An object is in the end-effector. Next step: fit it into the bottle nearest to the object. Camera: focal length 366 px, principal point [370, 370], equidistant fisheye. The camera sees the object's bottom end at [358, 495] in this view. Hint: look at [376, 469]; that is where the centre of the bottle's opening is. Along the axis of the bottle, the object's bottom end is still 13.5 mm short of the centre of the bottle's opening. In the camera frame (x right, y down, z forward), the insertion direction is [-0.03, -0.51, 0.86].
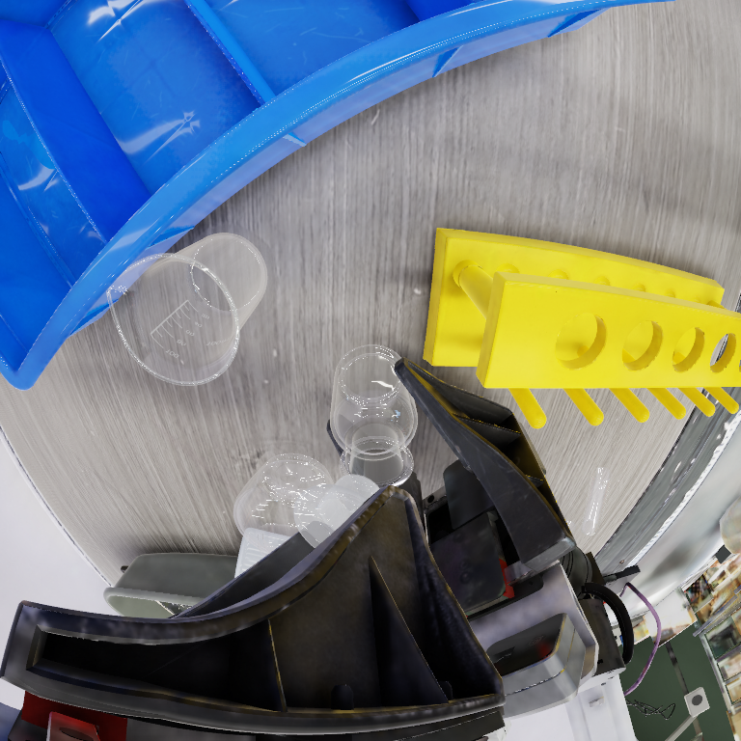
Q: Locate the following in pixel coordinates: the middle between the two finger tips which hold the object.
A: [337, 505]
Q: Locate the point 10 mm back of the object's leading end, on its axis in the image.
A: [350, 509]
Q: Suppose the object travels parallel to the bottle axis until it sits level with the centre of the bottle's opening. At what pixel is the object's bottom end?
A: [358, 471]
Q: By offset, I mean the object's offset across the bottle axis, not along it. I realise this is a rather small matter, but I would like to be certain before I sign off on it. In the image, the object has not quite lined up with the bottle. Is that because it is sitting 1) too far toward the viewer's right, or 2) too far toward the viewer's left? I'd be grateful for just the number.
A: 2
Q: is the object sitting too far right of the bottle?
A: no
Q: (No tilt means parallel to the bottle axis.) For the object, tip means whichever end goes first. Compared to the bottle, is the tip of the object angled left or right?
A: Right.
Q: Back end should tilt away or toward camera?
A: away
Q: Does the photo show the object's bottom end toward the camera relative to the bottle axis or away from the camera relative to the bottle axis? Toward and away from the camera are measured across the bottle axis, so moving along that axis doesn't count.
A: Away
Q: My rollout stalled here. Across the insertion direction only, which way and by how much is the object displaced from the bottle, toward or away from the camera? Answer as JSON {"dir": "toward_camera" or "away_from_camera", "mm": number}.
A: {"dir": "away_from_camera", "mm": 1.4}
